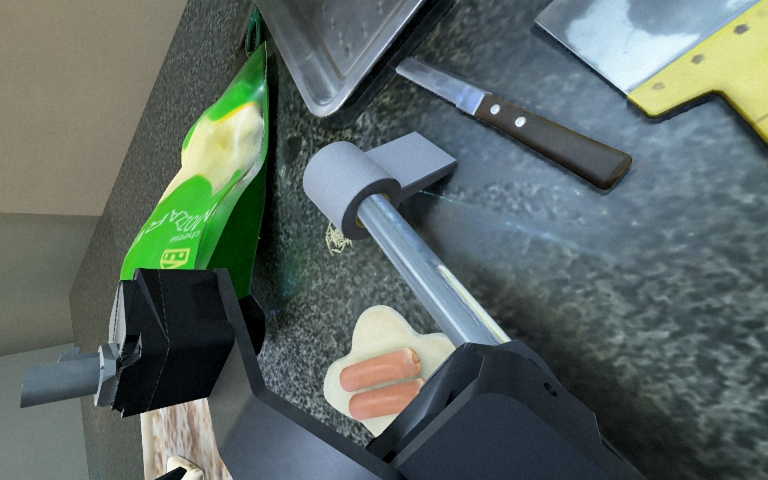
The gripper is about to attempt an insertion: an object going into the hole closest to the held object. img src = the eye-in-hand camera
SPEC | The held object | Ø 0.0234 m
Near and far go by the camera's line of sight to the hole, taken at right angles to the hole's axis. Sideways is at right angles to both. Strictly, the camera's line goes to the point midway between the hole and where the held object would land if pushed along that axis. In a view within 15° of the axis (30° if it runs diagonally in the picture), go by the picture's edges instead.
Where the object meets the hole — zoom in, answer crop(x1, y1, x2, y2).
crop(290, 150, 470, 330)
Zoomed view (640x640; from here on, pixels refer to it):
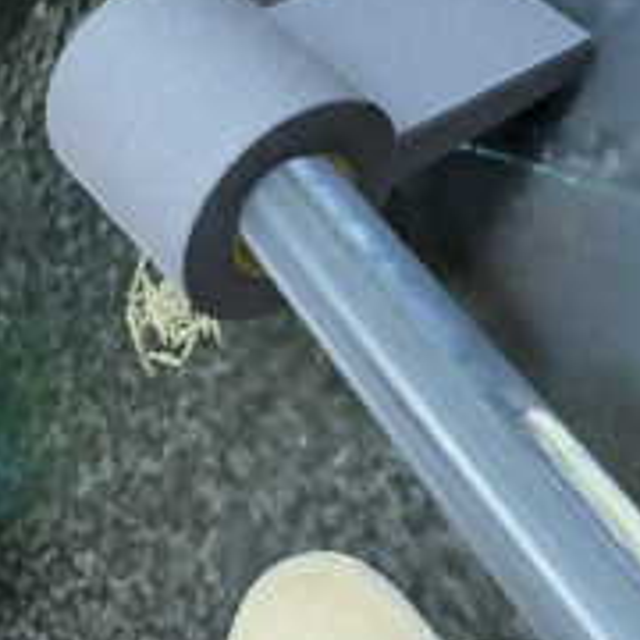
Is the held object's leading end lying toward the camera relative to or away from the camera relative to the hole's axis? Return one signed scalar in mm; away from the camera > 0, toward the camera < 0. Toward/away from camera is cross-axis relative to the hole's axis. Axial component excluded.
-8.7
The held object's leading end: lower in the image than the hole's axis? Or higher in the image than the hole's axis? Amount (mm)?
higher, 1.0 mm
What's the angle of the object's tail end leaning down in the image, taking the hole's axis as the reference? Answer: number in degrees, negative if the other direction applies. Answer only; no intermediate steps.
+5
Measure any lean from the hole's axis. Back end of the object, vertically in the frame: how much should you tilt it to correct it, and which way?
5°, up
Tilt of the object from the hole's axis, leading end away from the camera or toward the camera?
away
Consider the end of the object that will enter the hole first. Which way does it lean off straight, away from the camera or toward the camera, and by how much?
Away from the camera, 9°
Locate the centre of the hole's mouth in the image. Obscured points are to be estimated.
[295, 216]
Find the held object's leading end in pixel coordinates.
[291, 205]
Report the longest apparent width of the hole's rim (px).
138 px
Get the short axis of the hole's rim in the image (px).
76 px
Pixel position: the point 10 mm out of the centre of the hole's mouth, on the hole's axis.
[325, 245]
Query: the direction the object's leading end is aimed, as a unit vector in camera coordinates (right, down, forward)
[-0.49, -0.63, 0.61]
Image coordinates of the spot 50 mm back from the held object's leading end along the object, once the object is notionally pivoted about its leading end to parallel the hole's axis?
[462, 368]
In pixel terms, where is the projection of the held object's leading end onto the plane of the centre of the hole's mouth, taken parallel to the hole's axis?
[281, 196]
